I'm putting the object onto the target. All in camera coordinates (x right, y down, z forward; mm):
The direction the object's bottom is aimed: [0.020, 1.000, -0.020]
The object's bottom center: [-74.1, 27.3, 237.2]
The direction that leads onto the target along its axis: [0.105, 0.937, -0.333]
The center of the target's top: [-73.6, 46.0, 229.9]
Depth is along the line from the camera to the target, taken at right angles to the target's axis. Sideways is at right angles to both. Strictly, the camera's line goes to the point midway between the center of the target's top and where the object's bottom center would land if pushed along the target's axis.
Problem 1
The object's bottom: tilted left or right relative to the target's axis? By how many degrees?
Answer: 1 deg right
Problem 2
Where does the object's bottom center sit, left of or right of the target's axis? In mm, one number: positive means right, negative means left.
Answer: 1.7
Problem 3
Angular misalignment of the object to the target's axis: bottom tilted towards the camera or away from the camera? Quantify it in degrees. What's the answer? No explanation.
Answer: 19 deg away
